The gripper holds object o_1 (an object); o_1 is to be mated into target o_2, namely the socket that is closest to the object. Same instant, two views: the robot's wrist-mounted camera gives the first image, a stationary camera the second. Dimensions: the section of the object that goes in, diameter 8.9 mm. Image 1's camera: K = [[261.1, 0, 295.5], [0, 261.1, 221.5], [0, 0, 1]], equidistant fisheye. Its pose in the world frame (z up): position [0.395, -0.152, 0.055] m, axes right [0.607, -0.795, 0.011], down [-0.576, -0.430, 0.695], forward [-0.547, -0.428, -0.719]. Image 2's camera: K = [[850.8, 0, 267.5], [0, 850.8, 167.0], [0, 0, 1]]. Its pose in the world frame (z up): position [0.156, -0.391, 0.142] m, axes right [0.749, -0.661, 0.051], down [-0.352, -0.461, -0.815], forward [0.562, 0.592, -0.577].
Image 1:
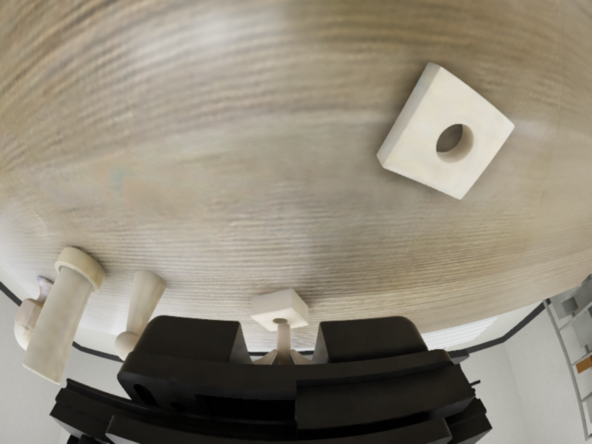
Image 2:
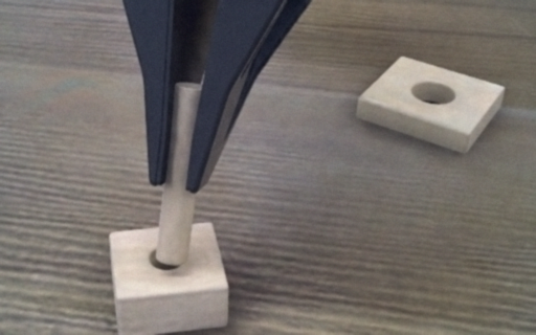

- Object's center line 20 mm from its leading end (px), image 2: [179, 190]

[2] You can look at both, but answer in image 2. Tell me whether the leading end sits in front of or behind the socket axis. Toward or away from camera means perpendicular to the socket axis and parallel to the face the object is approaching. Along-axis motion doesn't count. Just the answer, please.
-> In front

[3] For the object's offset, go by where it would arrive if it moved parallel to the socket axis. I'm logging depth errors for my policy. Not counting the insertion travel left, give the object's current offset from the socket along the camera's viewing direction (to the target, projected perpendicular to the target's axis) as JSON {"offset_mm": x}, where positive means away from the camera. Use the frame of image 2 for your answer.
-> {"offset_mm": -4.1}
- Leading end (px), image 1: [283, 326]
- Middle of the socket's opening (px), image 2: [167, 257]
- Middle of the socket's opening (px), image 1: [280, 321]
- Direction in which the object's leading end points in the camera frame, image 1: [-0.03, -0.39, 0.92]
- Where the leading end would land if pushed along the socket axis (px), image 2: [171, 266]

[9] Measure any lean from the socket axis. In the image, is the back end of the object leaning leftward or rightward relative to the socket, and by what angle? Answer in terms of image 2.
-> Rightward, 7°
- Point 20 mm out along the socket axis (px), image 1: [279, 349]
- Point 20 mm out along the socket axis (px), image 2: [165, 200]

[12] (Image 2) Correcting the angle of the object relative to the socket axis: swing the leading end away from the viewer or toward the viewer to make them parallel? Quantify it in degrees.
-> 20° away

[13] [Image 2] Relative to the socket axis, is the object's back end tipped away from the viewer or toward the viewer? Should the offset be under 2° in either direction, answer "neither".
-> Away
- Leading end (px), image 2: [171, 259]
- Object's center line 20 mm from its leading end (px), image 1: [283, 349]
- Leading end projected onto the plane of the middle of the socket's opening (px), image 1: [283, 323]

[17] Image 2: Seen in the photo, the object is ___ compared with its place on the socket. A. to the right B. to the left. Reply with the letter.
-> A

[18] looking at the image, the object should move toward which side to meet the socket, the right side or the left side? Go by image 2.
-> the left side
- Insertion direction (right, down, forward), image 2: [-0.05, 0.81, 0.58]
